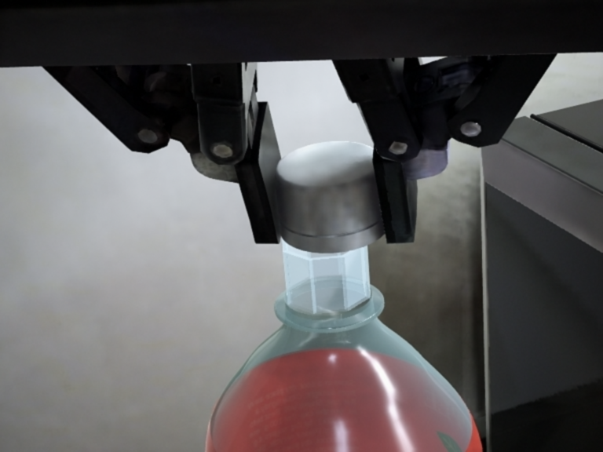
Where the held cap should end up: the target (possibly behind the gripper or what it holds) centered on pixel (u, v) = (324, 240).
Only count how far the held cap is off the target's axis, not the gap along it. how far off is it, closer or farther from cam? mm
closer, 3.8 mm

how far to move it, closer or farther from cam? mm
farther, 3.8 mm

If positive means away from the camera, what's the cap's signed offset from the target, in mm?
-3.8 mm

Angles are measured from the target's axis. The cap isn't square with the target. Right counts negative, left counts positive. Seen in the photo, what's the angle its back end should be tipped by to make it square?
-1.9°

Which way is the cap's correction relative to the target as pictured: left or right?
Left

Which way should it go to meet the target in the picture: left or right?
Left

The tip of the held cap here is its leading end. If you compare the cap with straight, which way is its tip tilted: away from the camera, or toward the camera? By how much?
Away from the camera, 4.0 degrees

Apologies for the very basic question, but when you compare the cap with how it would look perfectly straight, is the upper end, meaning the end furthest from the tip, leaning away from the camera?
No

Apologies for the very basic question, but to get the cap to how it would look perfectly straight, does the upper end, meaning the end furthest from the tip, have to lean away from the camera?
Yes
